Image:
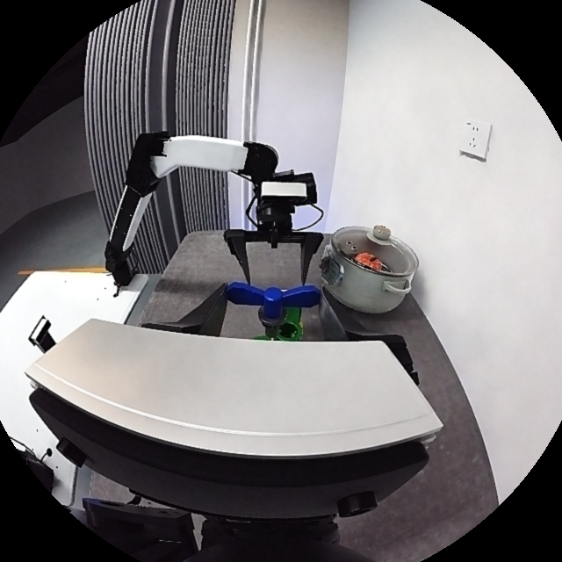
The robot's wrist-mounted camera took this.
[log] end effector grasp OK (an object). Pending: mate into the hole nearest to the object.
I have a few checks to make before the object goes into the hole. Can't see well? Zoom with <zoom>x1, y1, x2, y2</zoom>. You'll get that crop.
<zoom>210, 290, 310, 390</zoom>
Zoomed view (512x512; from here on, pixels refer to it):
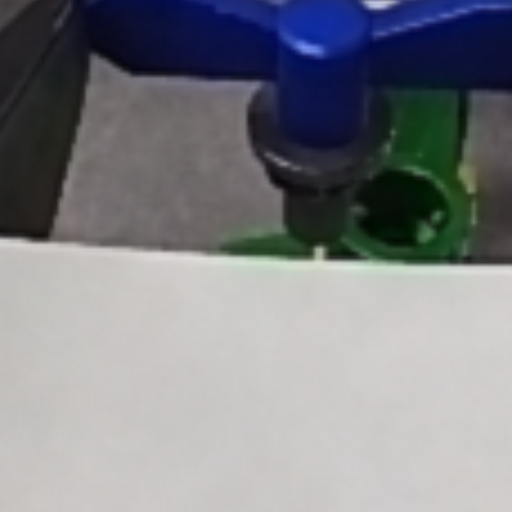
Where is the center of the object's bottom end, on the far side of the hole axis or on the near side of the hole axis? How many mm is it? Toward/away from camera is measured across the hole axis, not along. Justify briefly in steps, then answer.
Bottom at (315, 224), hole at (400, 204)
Gap along the axis ≈ 15.6 mm
Pushed straight in, it lands at (313, 272)
Its miss has a component of 75.5 px to the near side
Scale that way ≈ 4.0 px/mm
Offset = 75.5 / 4.0 = 18.9 mm
=> near side, 18.9 mm
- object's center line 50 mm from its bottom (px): (324, 27)
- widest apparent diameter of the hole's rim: 97 px
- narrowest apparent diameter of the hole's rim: 76 px
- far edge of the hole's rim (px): (402, 167)
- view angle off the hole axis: 39°
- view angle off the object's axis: 36°
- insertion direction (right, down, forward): [-0.06, 0.78, 0.63]
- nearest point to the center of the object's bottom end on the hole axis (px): (406, 155)
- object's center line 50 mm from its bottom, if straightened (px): (325, 23)
